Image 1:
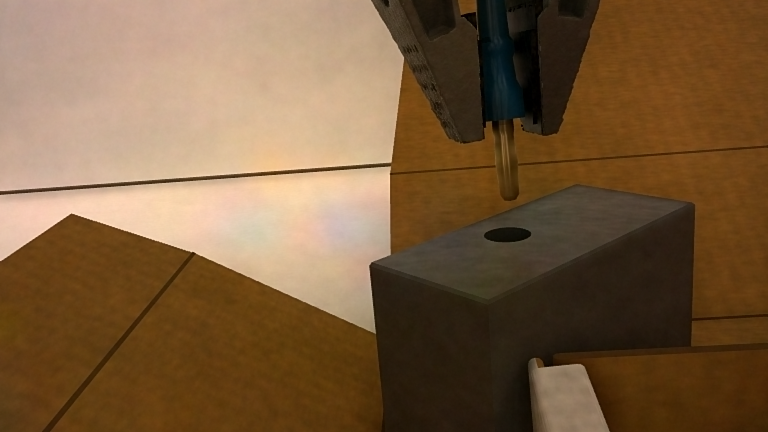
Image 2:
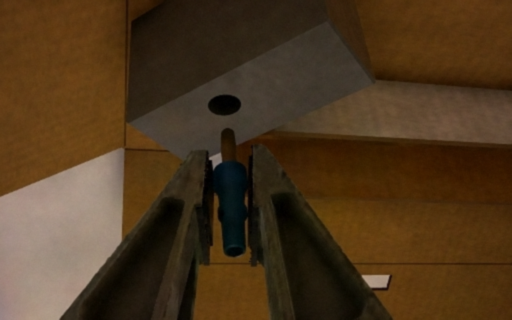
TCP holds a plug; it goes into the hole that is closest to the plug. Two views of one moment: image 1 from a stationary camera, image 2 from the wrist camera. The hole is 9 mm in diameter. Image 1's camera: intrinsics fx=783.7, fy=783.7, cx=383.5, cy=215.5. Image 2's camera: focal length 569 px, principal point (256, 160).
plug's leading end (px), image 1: (510, 200)
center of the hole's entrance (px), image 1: (507, 234)
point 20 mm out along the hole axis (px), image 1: (503, 132)
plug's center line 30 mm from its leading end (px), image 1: (494, 38)
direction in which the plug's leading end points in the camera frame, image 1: [0.12, 0.99, 0.12]
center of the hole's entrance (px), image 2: (224, 105)
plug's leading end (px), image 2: (227, 130)
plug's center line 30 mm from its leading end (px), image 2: (232, 219)
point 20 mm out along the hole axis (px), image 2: (228, 166)
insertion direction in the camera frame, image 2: [-0.08, -0.83, 0.55]
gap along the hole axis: 0.0072 m
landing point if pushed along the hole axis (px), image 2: (226, 109)
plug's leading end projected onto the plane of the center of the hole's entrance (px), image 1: (511, 237)

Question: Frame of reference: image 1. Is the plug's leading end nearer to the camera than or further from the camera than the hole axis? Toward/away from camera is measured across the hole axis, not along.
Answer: nearer

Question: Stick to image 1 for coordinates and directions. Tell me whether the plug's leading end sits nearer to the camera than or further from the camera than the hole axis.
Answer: nearer

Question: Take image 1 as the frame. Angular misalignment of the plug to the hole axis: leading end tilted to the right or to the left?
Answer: right

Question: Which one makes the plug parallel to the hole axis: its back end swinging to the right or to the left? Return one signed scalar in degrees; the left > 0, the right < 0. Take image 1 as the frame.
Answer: -3.2

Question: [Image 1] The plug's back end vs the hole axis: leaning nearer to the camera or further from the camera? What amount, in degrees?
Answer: further, 9.5°

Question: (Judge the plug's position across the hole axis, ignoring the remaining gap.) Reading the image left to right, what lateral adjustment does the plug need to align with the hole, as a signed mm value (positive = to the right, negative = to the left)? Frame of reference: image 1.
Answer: -0.8 mm

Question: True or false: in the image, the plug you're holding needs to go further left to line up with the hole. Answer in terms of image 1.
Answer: True

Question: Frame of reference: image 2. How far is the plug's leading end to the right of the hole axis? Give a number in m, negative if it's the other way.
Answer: 0.0003

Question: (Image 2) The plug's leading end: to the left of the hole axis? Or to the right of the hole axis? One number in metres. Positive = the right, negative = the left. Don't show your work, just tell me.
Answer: 0.0003
